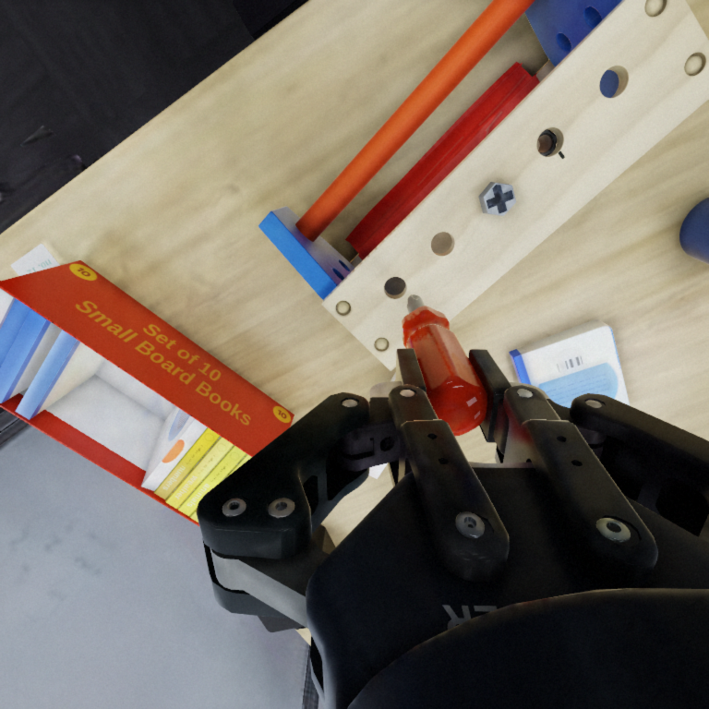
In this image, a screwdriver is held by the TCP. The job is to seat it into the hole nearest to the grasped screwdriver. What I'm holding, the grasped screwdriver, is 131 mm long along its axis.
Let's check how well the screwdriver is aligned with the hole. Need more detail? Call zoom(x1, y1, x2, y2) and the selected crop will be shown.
zoom(360, 230, 460, 330)
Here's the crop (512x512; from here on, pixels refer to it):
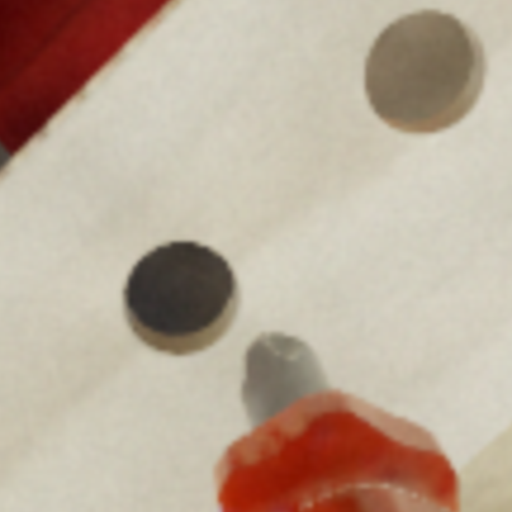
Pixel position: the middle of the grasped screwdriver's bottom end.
(268, 346)
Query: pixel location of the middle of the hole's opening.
(181, 298)
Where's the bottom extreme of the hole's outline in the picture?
(179, 354)
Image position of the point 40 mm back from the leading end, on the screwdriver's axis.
(311, 461)
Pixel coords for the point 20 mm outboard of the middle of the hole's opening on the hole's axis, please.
(189, 339)
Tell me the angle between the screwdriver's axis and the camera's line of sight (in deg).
19 degrees
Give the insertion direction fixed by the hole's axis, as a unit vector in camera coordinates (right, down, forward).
[0.05, -0.39, 0.92]
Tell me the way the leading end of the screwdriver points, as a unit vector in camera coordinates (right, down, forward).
[0.01, -0.44, 0.90]
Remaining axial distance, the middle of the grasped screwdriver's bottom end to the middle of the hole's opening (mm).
Can't tell exactly when looking along the axis: probably 6 to 34 mm. A side view would settle it.
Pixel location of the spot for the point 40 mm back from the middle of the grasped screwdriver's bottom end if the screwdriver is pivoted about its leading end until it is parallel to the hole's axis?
(300, 445)
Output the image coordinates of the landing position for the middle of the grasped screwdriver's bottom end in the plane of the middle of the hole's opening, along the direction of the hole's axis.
(262, 328)
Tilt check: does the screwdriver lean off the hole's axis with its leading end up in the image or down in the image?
Up
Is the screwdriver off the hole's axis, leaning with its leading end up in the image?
Yes
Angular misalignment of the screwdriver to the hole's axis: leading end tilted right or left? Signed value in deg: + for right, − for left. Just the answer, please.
-2
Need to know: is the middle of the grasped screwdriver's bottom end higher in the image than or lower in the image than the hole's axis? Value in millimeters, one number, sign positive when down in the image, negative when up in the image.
+3.8
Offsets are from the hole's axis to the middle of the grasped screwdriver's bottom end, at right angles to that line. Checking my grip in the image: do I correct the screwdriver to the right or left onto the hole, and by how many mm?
Left, 10.5 mm
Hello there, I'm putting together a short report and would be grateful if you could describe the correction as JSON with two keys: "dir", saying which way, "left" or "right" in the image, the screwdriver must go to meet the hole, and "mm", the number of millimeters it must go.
{"dir": "left", "mm": 10.5}
